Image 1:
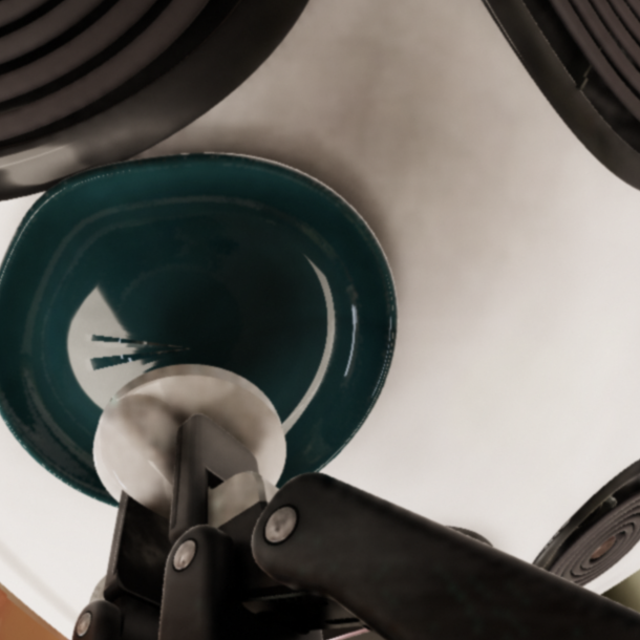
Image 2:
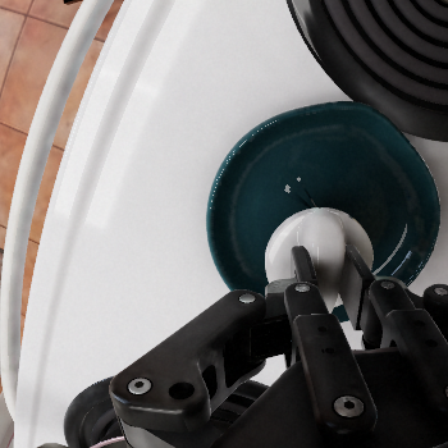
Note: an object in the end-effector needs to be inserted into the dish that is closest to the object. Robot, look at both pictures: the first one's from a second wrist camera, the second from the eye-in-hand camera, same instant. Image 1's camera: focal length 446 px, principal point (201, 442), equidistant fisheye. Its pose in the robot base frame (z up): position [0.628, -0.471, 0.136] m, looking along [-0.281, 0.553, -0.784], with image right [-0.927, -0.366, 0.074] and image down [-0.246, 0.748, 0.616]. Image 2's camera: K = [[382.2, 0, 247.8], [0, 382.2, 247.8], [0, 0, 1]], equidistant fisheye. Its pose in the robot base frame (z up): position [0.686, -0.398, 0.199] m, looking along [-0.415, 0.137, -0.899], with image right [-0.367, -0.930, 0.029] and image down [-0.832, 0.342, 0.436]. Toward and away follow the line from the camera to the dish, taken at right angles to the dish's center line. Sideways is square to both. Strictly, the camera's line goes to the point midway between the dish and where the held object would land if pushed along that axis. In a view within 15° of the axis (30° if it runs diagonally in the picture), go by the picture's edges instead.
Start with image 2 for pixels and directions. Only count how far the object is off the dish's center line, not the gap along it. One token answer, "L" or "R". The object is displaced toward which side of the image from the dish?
L

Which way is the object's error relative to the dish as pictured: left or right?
Left

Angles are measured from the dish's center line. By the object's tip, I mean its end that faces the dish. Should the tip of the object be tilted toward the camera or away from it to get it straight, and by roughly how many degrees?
Toward the camera, 3°
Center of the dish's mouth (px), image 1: (194, 369)
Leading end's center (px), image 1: (189, 448)
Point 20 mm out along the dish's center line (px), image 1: (199, 407)
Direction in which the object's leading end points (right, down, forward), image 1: [-0.03, -0.60, 0.80]
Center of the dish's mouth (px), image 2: (331, 228)
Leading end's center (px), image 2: (318, 259)
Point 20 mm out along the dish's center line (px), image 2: (341, 245)
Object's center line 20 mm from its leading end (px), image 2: (326, 278)
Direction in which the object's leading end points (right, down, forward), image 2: [-0.01, -0.39, 0.92]
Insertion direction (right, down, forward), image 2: [-0.03, -0.44, 0.90]
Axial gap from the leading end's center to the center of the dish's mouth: 21.2 mm
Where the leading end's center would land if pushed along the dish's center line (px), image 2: (310, 240)
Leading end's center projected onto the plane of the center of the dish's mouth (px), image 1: (186, 404)
